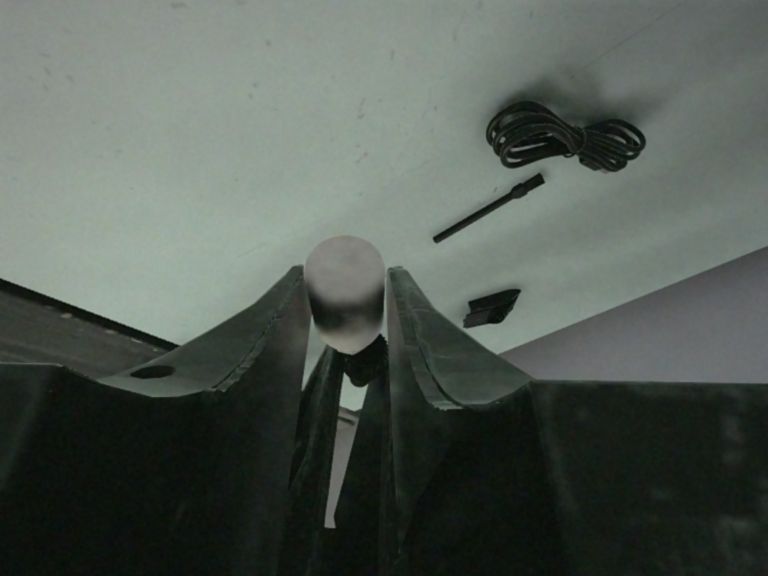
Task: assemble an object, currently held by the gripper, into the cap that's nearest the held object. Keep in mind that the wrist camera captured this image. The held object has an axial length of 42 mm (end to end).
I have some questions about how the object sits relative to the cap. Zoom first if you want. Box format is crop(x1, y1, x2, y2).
crop(250, 220, 420, 390)
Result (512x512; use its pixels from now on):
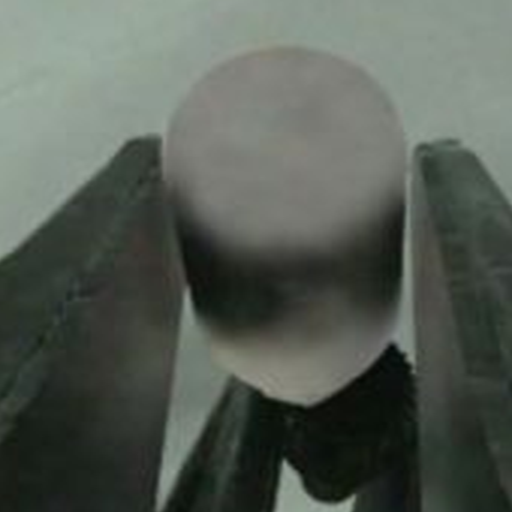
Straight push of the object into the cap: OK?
Not yet. Tilt the object's rear end 5° to the right and 7° further from the camera, pivoting on its leading end. Shift the object 5.3 mm to the right and 2.9 mm further from the camera. Then slide it straight in.
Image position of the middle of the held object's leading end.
(302, 352)
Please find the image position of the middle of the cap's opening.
(348, 381)
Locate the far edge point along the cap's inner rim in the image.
(356, 329)
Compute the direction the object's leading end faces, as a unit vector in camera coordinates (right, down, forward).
[-0.02, 0.50, 0.87]
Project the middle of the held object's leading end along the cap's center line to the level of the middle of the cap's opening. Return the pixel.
(296, 396)
